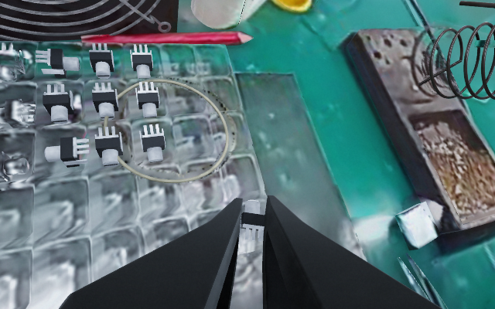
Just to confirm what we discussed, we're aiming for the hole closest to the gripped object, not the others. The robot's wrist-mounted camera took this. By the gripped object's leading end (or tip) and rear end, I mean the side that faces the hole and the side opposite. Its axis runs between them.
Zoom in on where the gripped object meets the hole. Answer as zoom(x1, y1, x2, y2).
zoom(180, 160, 300, 280)
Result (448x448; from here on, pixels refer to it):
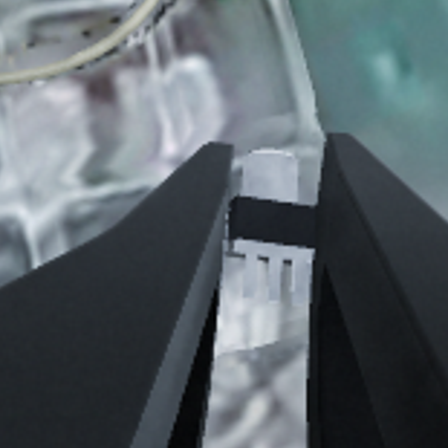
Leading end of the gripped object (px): (254, 239)
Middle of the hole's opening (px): (274, 230)
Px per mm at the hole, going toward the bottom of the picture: 8.1
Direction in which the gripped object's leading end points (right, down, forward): [-0.27, 0.40, 0.87]
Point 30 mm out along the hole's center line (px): (362, 168)
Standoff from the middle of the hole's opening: 9.4 mm
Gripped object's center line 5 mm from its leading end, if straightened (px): (266, 230)

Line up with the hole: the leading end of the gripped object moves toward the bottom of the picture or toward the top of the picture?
Up

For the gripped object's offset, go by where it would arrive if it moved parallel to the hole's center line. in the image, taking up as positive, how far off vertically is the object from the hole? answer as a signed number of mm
-3.3 mm

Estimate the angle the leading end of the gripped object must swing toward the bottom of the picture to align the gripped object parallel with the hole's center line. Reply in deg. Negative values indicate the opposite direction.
1
